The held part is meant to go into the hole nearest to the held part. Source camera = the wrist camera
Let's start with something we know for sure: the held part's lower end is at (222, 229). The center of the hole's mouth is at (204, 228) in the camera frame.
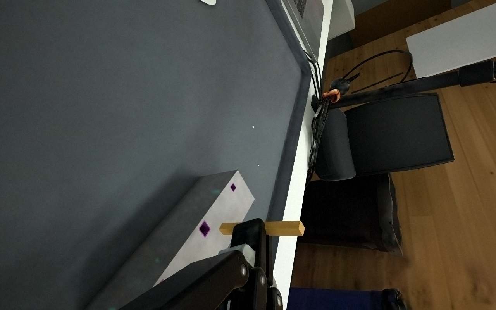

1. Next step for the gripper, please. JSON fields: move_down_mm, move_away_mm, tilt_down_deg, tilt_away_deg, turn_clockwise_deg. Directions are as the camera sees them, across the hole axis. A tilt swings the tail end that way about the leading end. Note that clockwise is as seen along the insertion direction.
{"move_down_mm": -0.1, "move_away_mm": 0.2, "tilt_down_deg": 0, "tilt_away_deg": 0, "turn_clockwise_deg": 5}
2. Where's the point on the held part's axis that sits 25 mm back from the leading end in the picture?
(250, 228)
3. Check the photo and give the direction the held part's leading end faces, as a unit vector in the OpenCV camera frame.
[-0.80, 0.18, 0.57]
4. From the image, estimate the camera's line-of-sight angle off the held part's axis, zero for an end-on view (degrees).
48
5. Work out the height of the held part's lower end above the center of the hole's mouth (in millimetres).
20
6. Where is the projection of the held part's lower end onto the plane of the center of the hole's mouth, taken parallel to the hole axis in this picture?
(204, 229)
